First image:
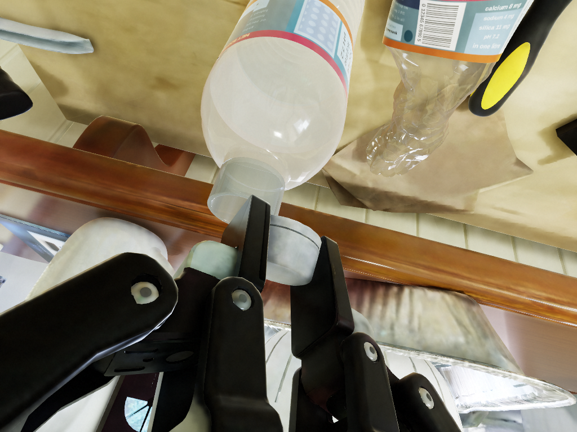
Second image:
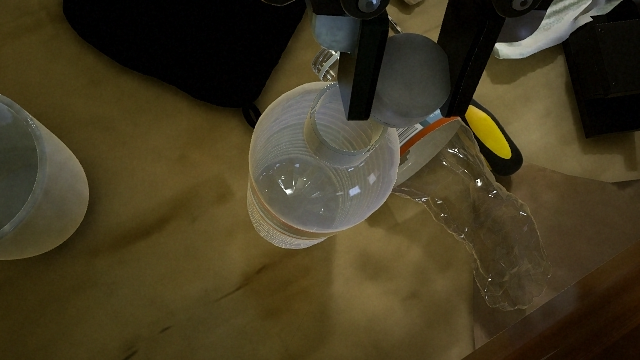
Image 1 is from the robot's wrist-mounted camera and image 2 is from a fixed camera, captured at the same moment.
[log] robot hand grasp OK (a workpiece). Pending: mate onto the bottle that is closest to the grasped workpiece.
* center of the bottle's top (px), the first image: (241, 213)
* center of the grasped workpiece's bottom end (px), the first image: (285, 233)
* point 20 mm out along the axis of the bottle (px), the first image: (224, 264)
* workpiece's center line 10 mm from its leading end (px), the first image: (277, 258)
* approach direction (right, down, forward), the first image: [0.20, -0.84, 0.50]
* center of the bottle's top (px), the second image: (350, 117)
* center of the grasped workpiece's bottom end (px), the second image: (397, 88)
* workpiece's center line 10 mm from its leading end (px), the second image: (406, 79)
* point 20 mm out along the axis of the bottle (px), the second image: (365, 94)
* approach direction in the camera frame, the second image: [-0.15, 0.19, 0.97]
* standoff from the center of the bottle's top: 4 mm
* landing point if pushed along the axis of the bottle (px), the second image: (393, 92)
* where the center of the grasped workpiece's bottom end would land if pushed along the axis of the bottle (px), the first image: (287, 224)
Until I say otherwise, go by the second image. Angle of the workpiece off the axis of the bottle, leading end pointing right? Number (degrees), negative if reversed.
1
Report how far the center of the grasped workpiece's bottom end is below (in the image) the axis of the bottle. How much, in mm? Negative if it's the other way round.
-9
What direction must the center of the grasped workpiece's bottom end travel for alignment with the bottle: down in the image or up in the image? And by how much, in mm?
down, 9 mm
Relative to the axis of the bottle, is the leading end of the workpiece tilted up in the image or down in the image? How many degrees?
up, 5 degrees
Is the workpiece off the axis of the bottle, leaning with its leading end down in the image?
no
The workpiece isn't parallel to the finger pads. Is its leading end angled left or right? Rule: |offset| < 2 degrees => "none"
none
